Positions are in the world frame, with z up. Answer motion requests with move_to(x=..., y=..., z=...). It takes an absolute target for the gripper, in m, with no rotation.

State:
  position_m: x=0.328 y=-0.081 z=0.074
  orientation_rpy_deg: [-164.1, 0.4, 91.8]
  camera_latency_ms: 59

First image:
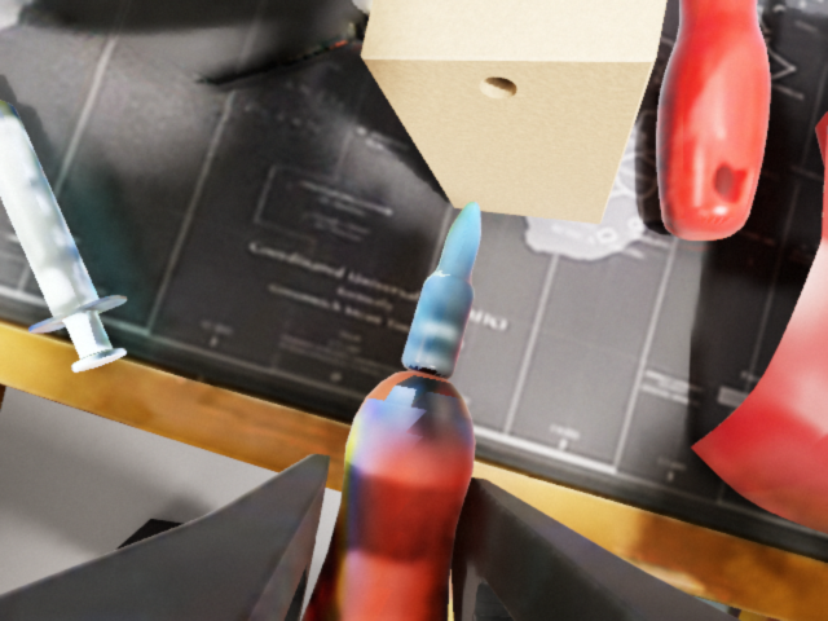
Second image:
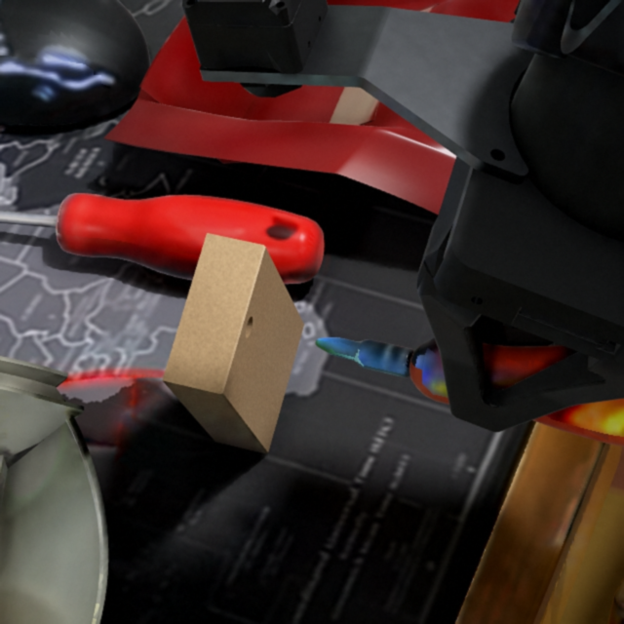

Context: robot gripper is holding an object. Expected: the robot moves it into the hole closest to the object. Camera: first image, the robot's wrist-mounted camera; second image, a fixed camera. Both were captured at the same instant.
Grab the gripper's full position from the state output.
x=0.328 y=-0.081 z=0.074
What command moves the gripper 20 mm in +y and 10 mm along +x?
move_to(x=0.338, y=-0.061, z=0.074)
